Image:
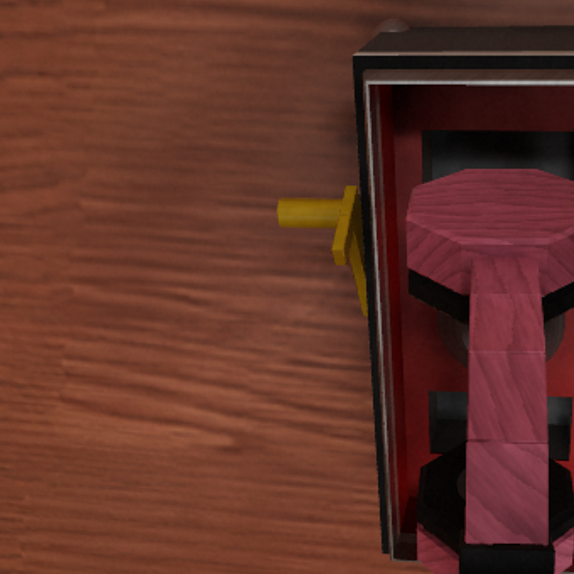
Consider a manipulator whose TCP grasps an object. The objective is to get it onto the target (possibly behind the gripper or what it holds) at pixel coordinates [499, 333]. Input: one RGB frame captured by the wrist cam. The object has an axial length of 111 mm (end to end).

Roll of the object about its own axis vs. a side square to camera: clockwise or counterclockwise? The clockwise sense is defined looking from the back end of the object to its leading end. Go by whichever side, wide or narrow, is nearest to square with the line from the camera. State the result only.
clockwise
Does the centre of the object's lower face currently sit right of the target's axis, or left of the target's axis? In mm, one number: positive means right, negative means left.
-0.1
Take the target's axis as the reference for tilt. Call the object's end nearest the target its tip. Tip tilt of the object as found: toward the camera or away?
As found, the tip is tilted 3° toward the camera.
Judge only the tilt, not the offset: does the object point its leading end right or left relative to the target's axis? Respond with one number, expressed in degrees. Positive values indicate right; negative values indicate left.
-4
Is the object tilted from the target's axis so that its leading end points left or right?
left
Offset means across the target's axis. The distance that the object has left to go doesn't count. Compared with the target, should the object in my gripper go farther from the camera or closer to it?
It should go closer to the camera.
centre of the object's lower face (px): (497,347)
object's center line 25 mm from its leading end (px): (498,398)
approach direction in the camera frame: [0.13, -0.45, 0.89]
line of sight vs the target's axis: 27 deg
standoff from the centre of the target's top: 5.6 mm
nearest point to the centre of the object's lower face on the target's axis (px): (498,342)
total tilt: 5 deg
